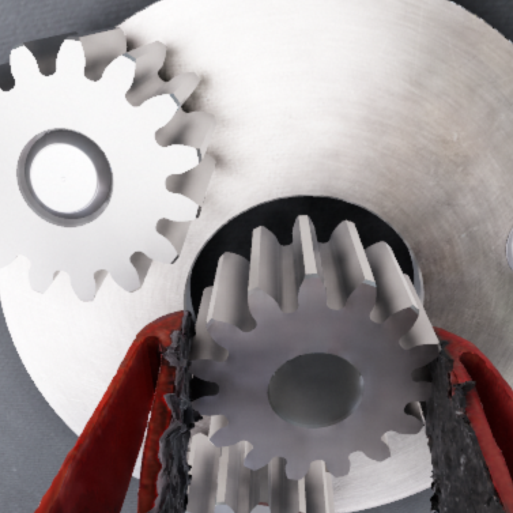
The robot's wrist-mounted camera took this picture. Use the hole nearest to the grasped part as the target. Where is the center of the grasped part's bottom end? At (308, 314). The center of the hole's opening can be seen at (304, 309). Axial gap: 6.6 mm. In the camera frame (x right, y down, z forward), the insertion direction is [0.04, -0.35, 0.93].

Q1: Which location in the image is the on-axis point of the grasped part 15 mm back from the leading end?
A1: (312, 356)

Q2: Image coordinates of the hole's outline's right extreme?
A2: (422, 295)

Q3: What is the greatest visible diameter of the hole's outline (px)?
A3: 235

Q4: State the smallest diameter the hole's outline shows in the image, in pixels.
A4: 202

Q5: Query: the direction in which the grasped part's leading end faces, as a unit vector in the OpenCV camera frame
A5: [0.05, -0.34, 0.94]

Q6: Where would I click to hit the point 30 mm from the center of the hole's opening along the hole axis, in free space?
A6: (313, 399)

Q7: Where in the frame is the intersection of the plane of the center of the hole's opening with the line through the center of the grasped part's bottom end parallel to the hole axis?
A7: (306, 298)

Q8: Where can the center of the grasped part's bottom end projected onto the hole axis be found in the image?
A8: (306, 326)

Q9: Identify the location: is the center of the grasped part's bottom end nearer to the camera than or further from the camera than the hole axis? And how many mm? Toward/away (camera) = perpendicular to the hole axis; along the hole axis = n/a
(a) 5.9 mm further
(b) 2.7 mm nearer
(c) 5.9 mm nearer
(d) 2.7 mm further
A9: b

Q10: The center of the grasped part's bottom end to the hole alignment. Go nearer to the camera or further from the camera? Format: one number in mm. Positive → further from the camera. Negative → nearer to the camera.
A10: 2.7

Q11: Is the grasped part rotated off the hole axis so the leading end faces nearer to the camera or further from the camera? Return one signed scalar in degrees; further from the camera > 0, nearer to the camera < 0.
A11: 0.9

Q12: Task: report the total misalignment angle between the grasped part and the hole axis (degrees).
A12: 1.0
